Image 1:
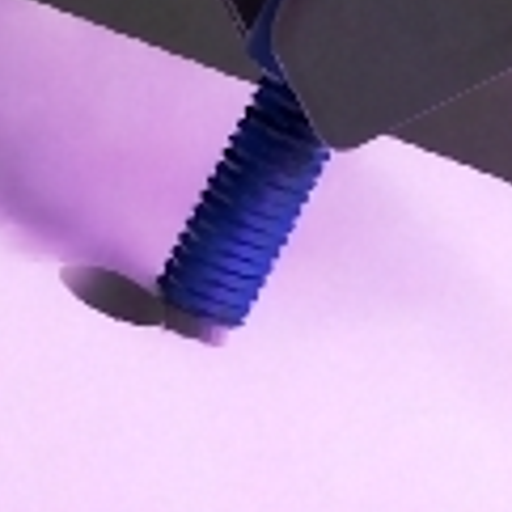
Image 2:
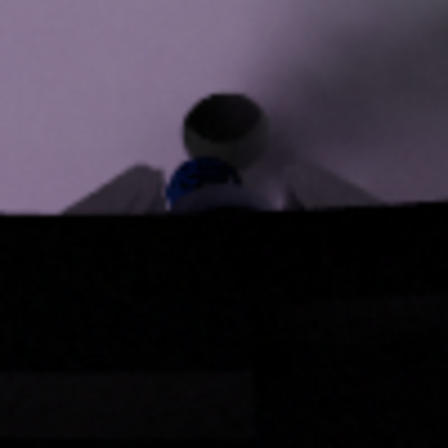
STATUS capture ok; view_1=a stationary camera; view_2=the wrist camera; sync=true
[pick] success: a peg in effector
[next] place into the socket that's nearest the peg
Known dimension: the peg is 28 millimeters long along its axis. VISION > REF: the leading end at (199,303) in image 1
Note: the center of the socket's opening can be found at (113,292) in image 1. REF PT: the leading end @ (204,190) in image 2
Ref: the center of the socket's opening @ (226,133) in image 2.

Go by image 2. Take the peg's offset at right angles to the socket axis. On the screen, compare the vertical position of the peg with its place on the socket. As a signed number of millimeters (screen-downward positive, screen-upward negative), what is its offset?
+5.9 mm

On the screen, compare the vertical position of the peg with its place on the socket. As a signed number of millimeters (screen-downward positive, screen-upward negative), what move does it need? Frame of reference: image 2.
-5.9 mm
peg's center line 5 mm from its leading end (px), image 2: (208,203)
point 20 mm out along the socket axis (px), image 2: (234,181)
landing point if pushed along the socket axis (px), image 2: (203,185)
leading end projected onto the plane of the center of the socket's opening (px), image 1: (187,324)

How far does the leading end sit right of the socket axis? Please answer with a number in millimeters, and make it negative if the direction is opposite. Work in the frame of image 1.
6.3
